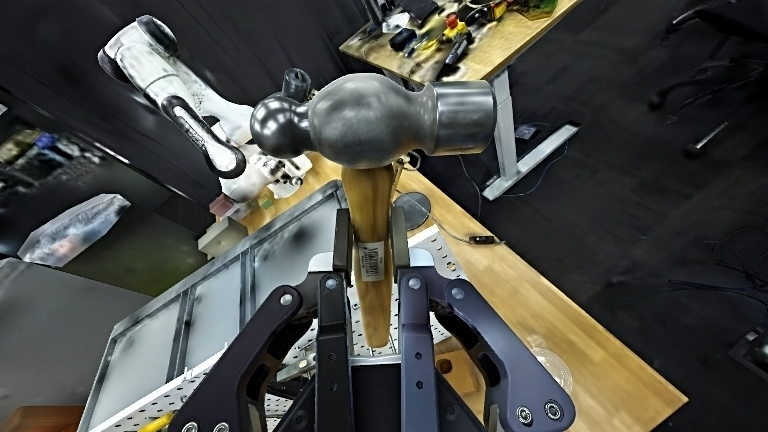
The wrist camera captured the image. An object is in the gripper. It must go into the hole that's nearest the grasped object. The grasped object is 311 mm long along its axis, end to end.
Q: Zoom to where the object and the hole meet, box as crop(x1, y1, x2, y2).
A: crop(310, 180, 550, 420)
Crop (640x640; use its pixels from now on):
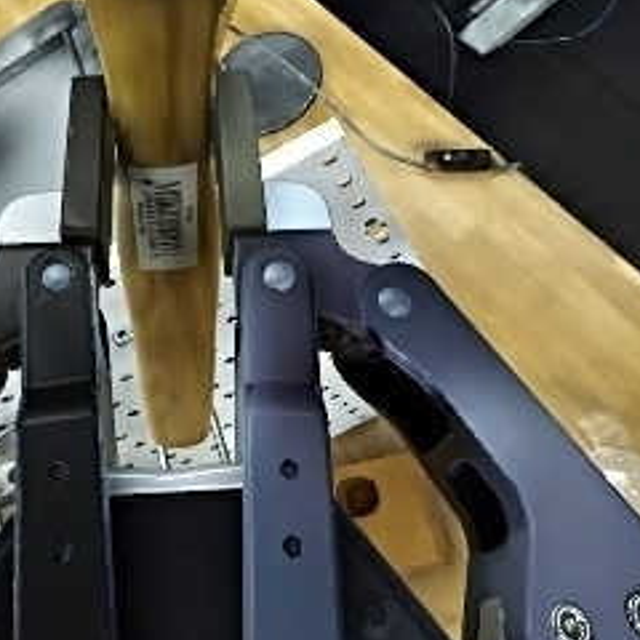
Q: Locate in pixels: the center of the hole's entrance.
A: [356, 496]
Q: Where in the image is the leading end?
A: [180, 423]
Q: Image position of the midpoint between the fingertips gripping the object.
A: [163, 107]
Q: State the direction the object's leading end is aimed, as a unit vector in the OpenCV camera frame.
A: [0.00, 0.63, 0.78]
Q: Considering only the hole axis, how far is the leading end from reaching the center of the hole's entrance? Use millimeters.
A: Can't tell exactly at this size: probably 300 to 367 mm. A closer look would help.
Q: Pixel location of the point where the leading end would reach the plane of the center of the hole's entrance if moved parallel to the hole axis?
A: [363, 496]
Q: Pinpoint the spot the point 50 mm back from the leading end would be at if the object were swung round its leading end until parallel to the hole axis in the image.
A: [124, 401]
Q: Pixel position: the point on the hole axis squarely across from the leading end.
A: [169, 423]
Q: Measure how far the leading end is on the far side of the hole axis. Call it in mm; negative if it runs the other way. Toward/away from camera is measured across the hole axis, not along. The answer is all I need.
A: -5.1
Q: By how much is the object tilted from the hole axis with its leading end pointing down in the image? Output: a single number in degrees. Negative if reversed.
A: 13
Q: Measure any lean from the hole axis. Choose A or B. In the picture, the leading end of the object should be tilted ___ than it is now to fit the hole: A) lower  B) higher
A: B
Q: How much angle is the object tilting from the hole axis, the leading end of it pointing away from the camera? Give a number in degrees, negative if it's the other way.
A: 23
